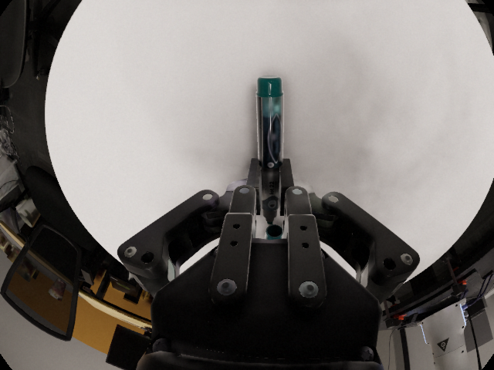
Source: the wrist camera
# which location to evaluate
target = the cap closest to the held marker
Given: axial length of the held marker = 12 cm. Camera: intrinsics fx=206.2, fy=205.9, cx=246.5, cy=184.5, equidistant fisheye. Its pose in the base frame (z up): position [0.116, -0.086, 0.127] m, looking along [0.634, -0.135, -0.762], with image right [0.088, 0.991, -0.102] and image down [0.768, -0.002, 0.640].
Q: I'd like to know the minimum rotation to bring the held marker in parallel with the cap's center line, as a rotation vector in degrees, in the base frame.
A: [0, -1, -1]
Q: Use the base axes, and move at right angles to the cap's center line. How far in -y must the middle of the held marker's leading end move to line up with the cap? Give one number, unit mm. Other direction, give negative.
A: -4.0
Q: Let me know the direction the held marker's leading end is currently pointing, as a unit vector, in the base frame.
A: [1.00, -0.02, 0.01]
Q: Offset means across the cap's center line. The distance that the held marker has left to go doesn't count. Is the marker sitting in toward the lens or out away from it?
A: in
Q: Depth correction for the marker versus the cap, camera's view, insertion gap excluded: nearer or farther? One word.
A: farther
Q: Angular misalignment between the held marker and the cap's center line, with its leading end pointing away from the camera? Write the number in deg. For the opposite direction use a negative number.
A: 1
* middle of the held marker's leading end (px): (270, 223)
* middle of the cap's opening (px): (274, 230)
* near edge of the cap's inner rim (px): (274, 236)
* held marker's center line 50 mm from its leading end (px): (271, 177)
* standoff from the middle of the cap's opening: 12.4 mm
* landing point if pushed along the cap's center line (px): (270, 232)
